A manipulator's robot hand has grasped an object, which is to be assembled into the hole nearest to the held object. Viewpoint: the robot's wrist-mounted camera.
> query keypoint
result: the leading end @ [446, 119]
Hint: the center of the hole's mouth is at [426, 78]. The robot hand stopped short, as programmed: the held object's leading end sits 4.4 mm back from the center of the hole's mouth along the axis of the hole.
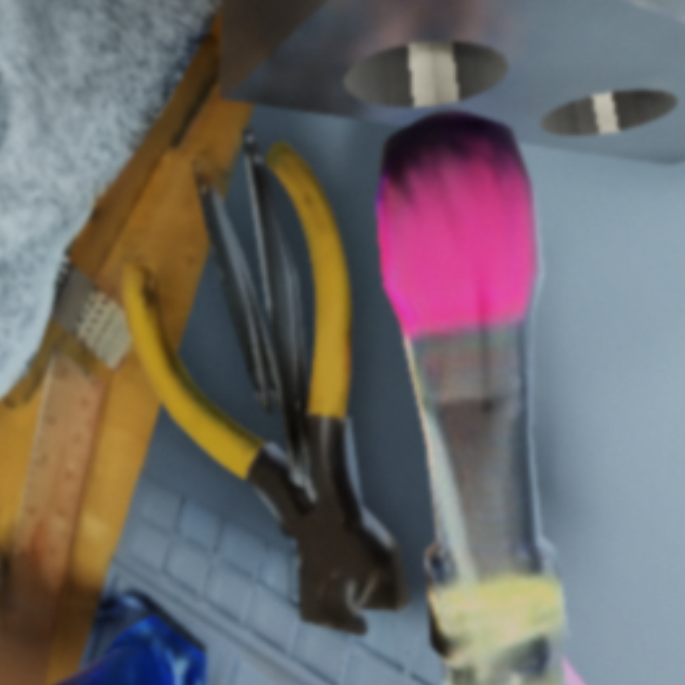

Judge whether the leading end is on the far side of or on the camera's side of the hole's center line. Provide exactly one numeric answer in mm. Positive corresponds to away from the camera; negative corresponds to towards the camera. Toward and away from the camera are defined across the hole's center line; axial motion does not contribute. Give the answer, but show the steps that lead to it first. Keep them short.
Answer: Leading end at [446, 119], hole at [426, 78]
Gap along the axis ≈ 4.4 mm
Pushed straight in, it lands at [443, 93]
Its miss has a component of 16.6 px away from the camera
Scale that way ≈ 2.46 px/mm
Offset = 16.6 / 2.46 = 6.7 mm
Final answer: 6.7
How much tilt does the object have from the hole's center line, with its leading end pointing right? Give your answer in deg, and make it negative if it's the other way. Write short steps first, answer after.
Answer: Leading end at [446, 119]
50 mm back along its center line: [484, 493]
If it were straight, that would be at [487, 489]
The difference has a component of 3.7 px left
At about 8.0 px/mm, that's 3.7 / 8.0 = 0.5 mm
Its tail end leans asin(0.5 / 50) = 1° that way, so its leading end points right
Final answer: 1
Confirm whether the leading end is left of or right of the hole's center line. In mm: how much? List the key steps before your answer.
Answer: Leading end at [446, 119], hole at [426, 78]
Gap along the axis ≈ 4.4 mm
Pushed straight in, it lands at [443, 93]
Its miss has a component of 15.2 px right
Scale that way ≈ 6.62 px/mm
Offset = 15.2 / 6.62 = 2.3 mm
Final answer: right, 2.3 mm
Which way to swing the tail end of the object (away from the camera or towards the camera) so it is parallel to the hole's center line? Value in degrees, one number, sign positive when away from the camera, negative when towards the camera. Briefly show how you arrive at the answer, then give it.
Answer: If it were straight, the object would be seen about 71° from end-on
It's seen about 69° from end-on
Its tail end leans 71 - 69 = 2° towards the camera, so its leading end points away from the camera
Final answer: 2
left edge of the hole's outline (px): [344, 87]
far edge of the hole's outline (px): [430, 106]
